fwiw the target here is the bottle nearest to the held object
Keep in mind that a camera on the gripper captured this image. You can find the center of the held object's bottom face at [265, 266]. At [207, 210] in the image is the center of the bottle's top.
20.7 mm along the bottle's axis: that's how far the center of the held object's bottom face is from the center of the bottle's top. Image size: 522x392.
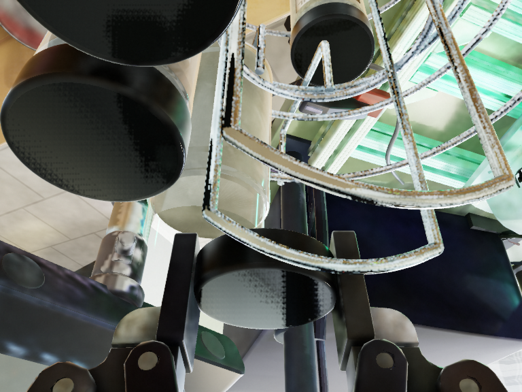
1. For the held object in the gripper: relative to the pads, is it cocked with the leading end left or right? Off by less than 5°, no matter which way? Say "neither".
neither
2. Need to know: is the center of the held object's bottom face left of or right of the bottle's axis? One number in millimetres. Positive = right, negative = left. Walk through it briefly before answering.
Leading end at [265, 266], bottle at [207, 210]
Gap along the axis ≈ 20.7 mm
Pushed straight on, it lands at [266, 214]
Its miss has a component of 58.7 px right
Scale that way ≈ 2.84 px/mm
Offset = 58.7 / 2.84 = 20.7 mm
So: +20.7
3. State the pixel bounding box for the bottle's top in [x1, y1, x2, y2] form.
[153, 175, 261, 239]
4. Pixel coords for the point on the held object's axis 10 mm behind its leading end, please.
[265, 295]
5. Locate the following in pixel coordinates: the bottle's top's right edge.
[261, 214]
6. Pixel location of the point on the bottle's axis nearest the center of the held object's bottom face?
[201, 262]
